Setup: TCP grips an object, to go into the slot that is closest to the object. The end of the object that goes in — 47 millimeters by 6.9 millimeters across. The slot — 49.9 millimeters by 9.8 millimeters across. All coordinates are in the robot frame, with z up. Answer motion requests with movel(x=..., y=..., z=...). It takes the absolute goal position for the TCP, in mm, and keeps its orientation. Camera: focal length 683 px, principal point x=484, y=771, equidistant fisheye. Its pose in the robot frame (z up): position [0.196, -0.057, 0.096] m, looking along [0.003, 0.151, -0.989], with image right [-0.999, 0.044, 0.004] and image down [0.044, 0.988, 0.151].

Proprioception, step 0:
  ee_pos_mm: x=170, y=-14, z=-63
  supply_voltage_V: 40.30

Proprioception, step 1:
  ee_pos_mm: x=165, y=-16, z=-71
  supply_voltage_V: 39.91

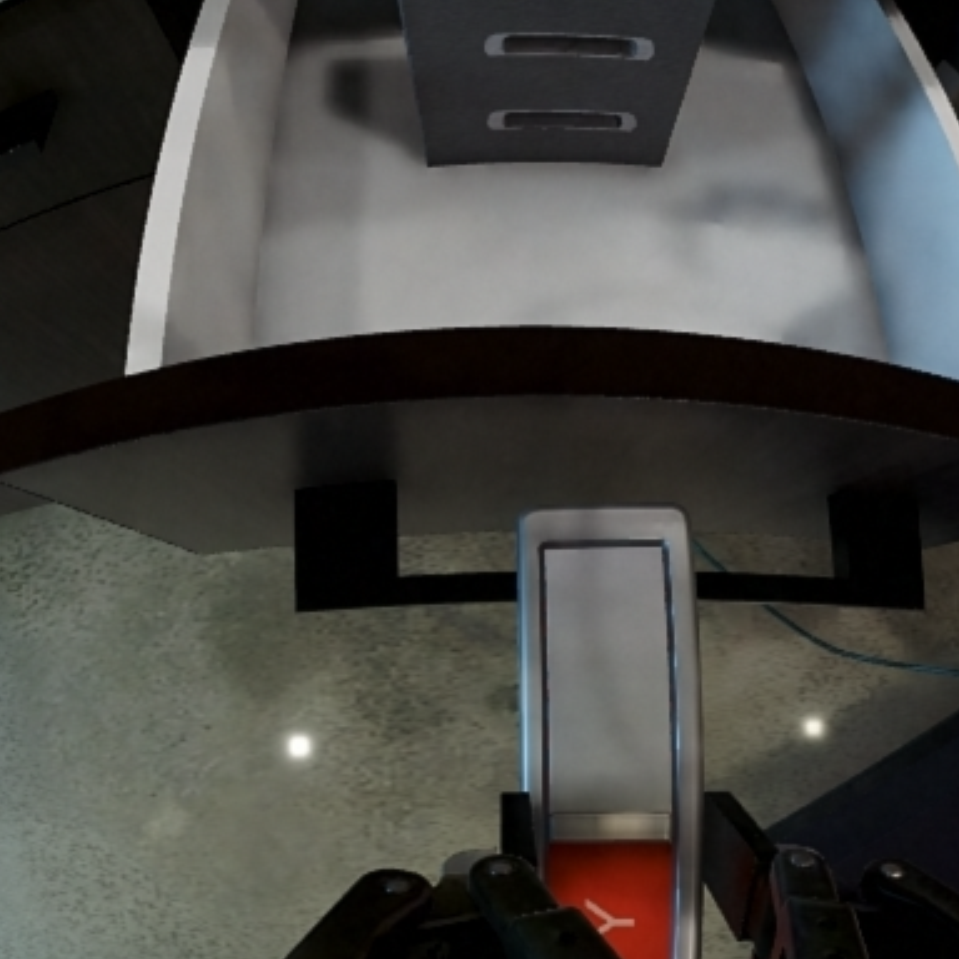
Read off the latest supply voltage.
39.91 V
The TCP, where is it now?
x=165, y=-16, z=-71
